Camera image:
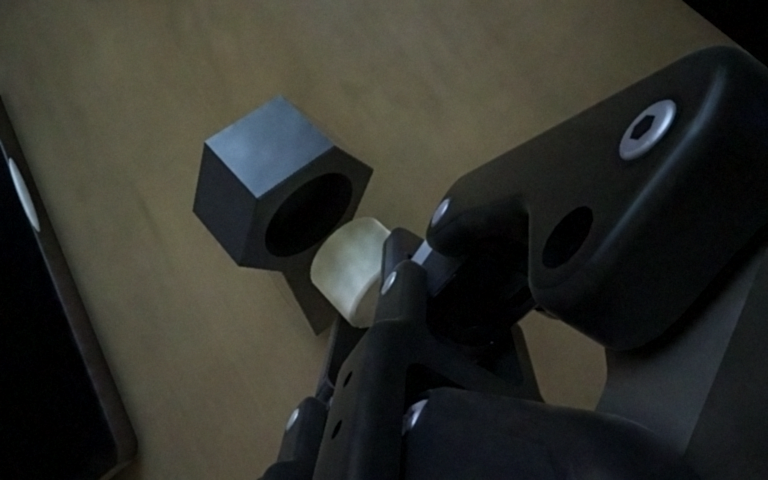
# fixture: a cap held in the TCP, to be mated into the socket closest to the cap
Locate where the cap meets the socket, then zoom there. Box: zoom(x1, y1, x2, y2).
zoom(250, 120, 430, 300)
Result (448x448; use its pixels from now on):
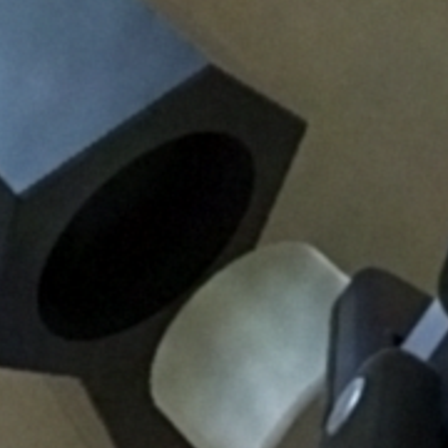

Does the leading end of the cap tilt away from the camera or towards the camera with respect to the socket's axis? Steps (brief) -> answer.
Leading end at (242, 332)
10 mm back along its center line: (296, 386)
If it were straight, that would be at (298, 390)
The difference has a component of 3.5 px towards the camera
At about 3.1 px/mm, that's 3.5 / 3.1 = 1.1 mm
Its back end leans asin(1.1 / 10) = 6° that way, so its leading end points away from the camera
Answer: Away

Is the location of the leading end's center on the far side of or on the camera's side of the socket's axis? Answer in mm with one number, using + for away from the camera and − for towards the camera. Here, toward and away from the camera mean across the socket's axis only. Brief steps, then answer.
Leading end at (242, 332), socket at (151, 240)
Gap along the axis ≈ 9.9 mm
Pushed straight in, it lands at (189, 278)
Its miss has a component of 54.0 px away from the camera
Scale that way ≈ 4.17 px/mm
Offset = 54.0 / 4.17 = 12.9 mm
Answer: +12.9

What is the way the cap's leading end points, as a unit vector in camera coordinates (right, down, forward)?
[-0.64, -0.59, 0.48]
